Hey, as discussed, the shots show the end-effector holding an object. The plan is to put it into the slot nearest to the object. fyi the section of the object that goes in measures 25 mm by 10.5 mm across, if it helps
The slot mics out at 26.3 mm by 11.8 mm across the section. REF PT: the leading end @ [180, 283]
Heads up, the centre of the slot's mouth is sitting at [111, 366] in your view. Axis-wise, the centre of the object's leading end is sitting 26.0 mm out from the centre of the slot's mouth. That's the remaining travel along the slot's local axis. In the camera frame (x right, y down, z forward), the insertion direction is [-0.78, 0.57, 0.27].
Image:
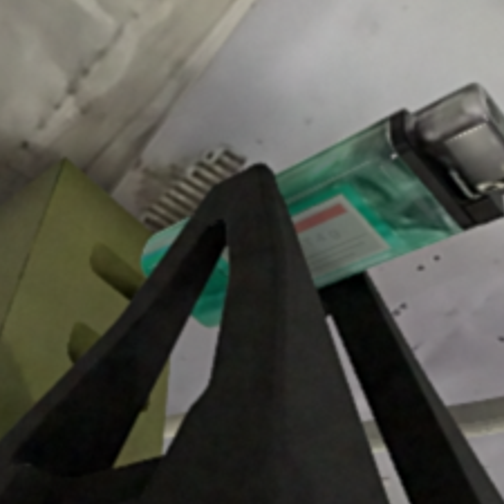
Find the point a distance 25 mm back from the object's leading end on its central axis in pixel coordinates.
[265, 245]

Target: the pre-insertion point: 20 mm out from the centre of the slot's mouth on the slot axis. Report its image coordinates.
[175, 326]

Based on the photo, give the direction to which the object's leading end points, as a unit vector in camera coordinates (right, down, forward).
[-0.75, 0.45, 0.48]

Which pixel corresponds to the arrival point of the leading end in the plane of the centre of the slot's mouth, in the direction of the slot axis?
[97, 337]

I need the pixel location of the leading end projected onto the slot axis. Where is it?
[196, 313]

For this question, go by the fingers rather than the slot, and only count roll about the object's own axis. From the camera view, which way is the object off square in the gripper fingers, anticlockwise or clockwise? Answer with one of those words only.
clockwise

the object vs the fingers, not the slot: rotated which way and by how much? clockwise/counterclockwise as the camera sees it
clockwise, 6.0°

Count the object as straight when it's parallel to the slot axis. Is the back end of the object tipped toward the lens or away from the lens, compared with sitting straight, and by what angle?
Toward the lens, 12.0°

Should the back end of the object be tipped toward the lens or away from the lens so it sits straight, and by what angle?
Away from the lens, 12.0°

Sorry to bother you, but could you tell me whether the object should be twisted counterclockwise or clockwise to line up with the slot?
Counterclockwise

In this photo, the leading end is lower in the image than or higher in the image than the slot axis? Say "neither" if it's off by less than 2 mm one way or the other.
higher

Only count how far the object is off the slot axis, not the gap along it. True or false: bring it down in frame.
True

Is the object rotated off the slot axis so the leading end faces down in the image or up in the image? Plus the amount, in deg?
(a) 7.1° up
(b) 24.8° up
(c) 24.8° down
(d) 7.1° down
a

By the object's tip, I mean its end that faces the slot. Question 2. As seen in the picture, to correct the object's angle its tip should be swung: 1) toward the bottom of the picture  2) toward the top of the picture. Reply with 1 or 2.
1
